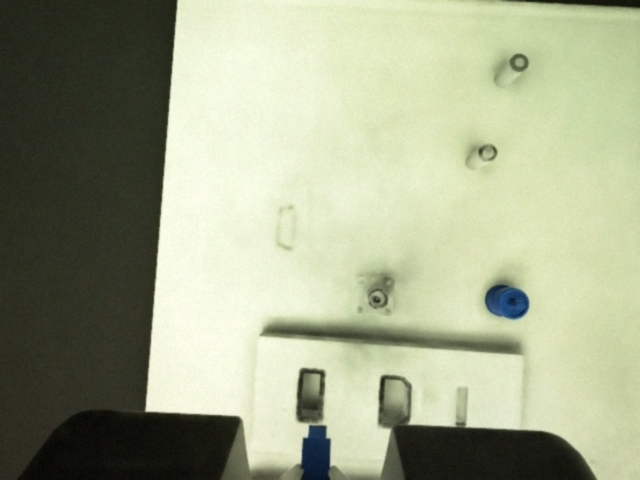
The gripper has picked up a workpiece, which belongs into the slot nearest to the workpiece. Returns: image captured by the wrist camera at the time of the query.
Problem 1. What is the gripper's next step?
Tilt the workpiece's tail end 7 degrees toward the camera, pivoting on its leading end. Roll it 3 degrees clockwise, as seen from its tail end. Move the workpiece 0.48 cm left and 0.93 cm toward the camera. Then guide it straight in.
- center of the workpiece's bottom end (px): (317, 449)
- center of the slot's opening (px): (310, 395)
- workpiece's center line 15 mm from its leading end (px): (315, 474)
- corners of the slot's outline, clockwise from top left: (303, 372), (320, 374), (317, 418), (300, 417)
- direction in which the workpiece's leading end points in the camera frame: [0.03, -0.09, 1.00]
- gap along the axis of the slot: 2.97 cm
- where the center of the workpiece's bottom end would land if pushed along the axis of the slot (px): (319, 418)
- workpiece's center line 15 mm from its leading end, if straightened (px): (316, 469)
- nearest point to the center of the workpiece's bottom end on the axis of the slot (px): (306, 422)
